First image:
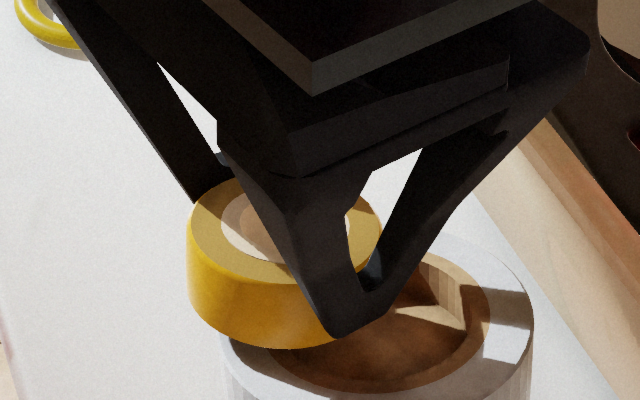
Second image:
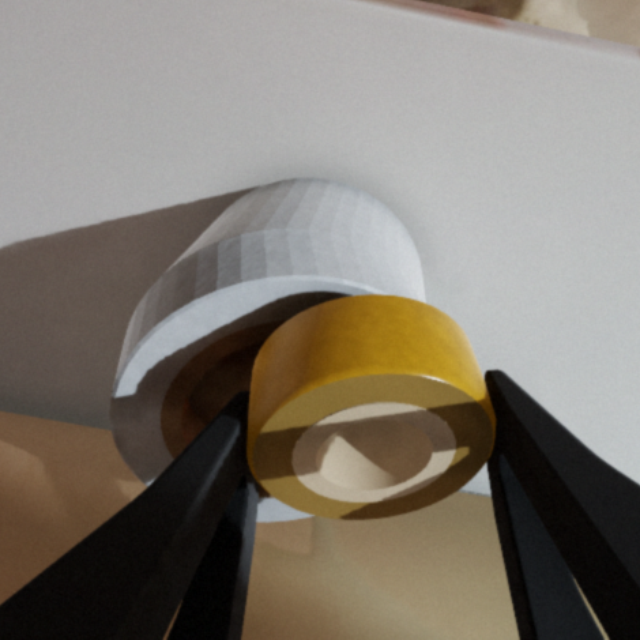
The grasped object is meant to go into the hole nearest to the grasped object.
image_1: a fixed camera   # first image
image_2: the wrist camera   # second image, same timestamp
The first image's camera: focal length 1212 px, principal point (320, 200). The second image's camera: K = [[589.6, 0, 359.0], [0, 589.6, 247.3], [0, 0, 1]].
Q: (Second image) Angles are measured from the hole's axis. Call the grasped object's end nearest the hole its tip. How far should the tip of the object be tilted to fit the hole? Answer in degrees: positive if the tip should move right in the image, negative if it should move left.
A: -6°
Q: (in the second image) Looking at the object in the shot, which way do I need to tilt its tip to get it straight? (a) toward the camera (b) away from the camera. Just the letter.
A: b
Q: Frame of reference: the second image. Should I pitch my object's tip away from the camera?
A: Yes.
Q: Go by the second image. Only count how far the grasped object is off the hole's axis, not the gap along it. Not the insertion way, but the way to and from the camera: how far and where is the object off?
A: 13 mm too close to the camera
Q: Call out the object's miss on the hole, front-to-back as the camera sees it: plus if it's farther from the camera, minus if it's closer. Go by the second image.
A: -13 mm
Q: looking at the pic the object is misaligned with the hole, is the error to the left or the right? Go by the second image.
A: to the right
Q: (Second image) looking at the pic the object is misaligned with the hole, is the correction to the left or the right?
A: to the left
